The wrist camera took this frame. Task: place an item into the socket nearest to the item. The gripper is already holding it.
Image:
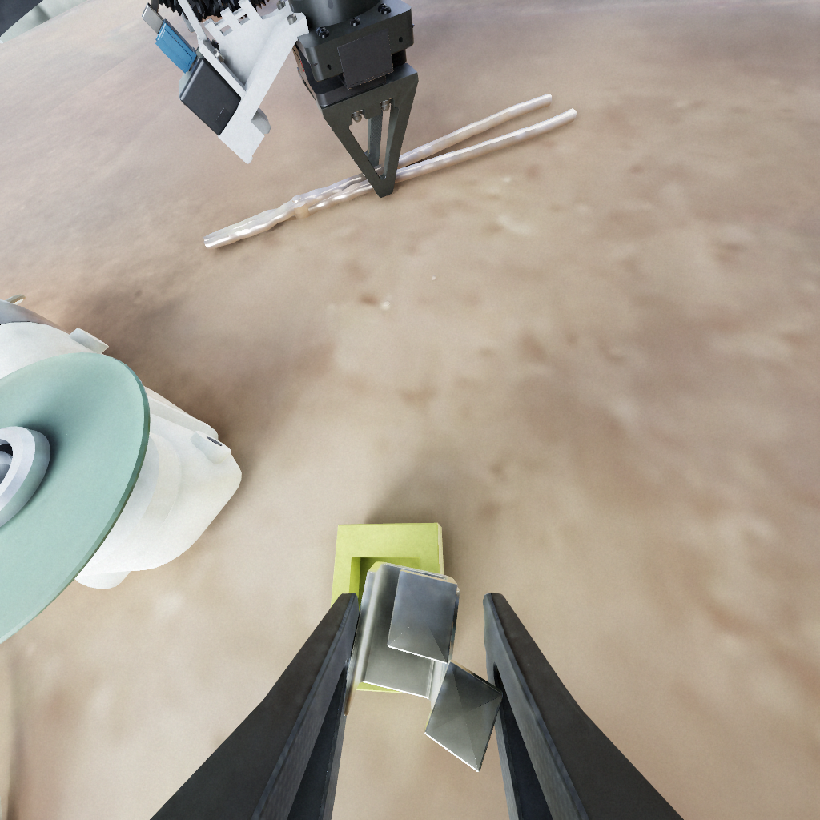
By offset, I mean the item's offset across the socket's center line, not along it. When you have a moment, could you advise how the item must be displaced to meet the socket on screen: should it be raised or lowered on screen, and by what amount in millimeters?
Raised, 2.0 mm
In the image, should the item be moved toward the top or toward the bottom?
Top
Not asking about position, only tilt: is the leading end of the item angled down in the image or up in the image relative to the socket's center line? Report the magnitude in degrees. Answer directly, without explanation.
Up, 6°
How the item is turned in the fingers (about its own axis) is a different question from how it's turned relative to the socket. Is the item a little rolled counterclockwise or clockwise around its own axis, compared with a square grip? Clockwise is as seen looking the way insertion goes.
Clockwise
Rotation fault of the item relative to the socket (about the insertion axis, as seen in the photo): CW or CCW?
CW
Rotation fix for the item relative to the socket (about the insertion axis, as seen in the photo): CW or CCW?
CCW
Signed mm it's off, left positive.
-10.2 mm
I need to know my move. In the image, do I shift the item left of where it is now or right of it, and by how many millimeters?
Left of it, 10.2 mm
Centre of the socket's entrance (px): [383, 607]
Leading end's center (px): [405, 624]
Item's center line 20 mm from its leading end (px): [401, 653]
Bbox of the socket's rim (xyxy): [344, 556, 421, 667]
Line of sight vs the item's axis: 18°
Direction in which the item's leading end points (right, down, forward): [0.03, 0.32, 0.95]
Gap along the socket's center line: 13.1 mm
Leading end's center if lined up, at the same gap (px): [374, 615]
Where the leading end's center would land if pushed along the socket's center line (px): [411, 614]
